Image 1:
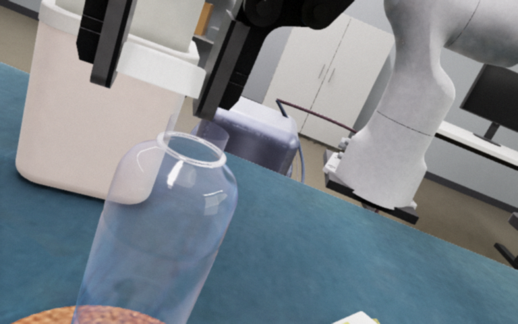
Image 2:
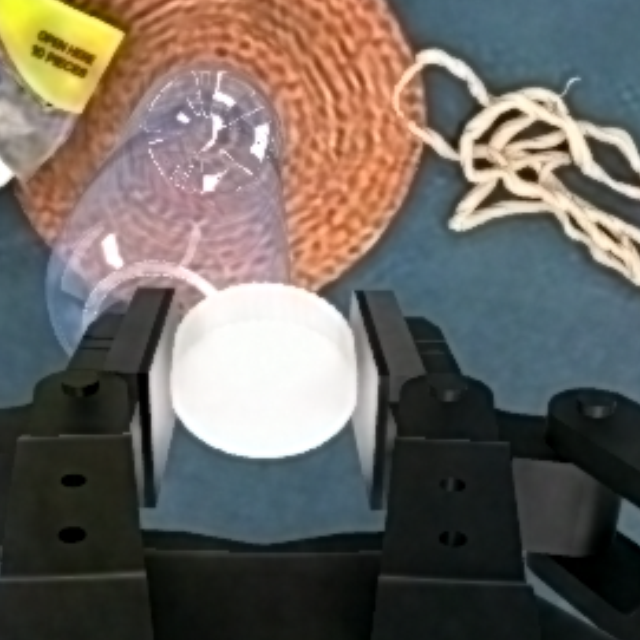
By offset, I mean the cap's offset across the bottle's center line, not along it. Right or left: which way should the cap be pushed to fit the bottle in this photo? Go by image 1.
It should be pushed to the right.
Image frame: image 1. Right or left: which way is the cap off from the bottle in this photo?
It's off to the left.
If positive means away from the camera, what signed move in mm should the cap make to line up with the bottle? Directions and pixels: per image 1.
+10 mm
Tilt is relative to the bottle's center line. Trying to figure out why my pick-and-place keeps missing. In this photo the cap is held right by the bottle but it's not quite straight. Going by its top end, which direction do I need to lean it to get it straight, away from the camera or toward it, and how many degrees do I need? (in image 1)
Toward the camera, 12°
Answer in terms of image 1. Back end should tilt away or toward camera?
toward
